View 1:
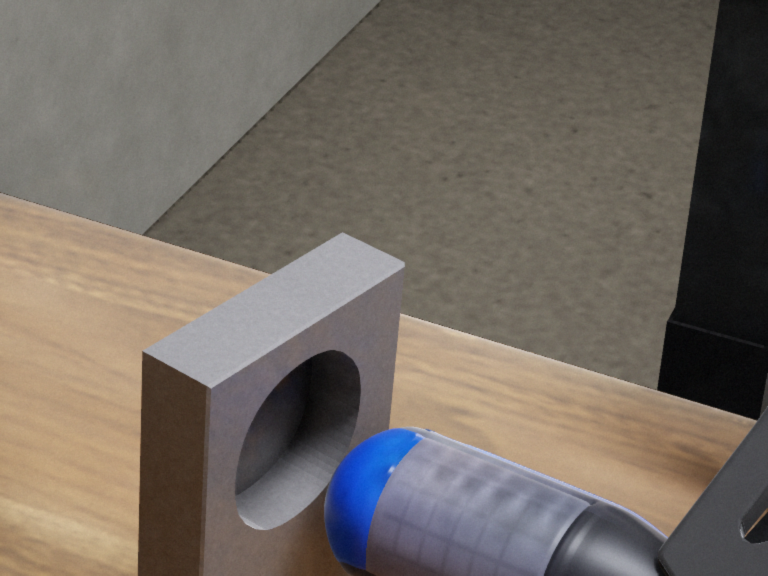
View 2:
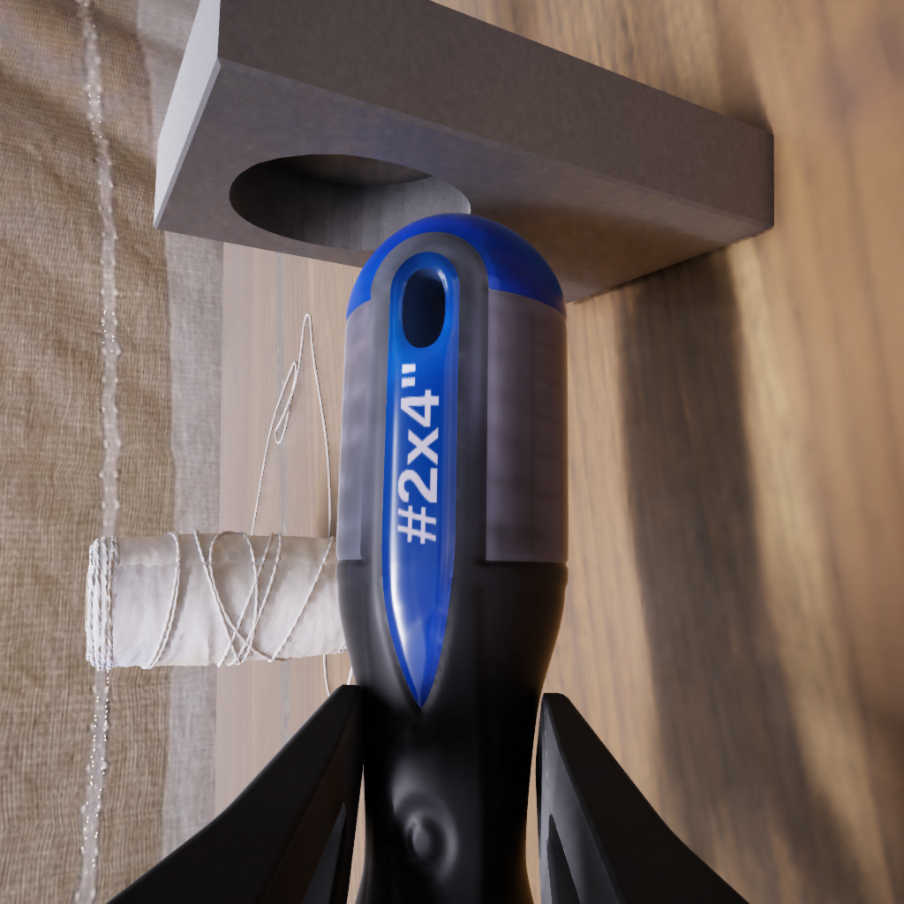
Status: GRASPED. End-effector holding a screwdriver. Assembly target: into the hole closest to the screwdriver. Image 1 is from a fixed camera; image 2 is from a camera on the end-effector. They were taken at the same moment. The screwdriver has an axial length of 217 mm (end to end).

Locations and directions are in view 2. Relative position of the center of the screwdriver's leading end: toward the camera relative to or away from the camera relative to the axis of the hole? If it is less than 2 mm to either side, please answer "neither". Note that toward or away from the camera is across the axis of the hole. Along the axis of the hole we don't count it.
Toward

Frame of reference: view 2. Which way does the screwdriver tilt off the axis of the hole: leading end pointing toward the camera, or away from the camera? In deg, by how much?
Away, 6°

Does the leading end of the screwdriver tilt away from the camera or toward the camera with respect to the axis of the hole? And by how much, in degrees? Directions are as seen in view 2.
Away, 6°

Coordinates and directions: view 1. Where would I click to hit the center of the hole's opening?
(299, 440)

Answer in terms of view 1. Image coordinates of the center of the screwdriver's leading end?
(341, 484)

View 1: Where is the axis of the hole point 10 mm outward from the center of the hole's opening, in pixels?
(339, 462)

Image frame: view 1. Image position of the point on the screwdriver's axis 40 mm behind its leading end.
(516, 557)

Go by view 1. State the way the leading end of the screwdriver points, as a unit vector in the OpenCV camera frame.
[-0.84, -0.31, 0.44]

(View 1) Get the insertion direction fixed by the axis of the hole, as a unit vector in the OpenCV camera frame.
[-0.79, -0.39, 0.48]

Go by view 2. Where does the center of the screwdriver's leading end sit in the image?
(457, 230)

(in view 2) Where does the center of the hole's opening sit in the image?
(351, 209)

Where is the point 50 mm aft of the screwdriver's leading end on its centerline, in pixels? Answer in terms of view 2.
(451, 547)

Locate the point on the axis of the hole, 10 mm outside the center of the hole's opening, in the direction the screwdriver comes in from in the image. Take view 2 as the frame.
(348, 270)

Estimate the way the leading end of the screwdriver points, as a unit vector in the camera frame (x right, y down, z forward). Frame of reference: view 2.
[0.02, -0.98, 0.17]

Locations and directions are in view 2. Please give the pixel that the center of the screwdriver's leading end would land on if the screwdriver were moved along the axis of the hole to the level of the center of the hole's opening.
(457, 208)

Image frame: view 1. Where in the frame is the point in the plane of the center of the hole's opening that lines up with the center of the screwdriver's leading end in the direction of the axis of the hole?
(327, 476)

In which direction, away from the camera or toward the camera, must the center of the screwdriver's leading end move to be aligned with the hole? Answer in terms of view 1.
Toward

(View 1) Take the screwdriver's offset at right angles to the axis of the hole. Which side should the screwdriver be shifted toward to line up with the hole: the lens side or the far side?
the lens side

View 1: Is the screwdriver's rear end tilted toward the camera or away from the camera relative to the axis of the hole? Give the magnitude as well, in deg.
Away, 2°

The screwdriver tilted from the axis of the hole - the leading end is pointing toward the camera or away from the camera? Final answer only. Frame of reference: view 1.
Toward

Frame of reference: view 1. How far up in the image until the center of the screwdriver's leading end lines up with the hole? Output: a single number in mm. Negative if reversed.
3.6
